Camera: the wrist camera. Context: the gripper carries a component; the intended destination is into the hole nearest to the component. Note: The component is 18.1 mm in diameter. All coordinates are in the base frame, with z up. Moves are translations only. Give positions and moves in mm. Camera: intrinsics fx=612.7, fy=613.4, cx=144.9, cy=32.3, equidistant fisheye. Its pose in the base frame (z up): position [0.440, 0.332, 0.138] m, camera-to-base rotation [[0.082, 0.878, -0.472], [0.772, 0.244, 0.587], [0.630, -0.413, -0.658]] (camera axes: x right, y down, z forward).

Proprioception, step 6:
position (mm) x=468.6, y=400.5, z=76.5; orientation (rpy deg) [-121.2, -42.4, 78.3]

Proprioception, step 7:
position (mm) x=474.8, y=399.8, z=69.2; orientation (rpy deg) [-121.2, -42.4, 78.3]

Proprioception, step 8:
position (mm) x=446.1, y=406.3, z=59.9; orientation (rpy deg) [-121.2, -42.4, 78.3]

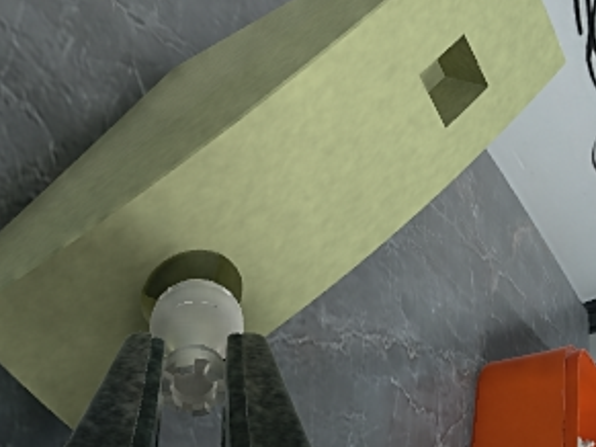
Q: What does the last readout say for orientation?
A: [-121.2, -42.4, 78.3]
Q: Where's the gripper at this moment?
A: x=446.1, y=406.3, z=59.9
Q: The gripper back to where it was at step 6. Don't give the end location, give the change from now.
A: x=22.5, y=-5.8, z=16.6
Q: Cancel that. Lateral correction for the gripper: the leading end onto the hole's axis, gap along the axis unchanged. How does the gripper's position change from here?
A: x=-3.1, y=-1.4, z=1.5
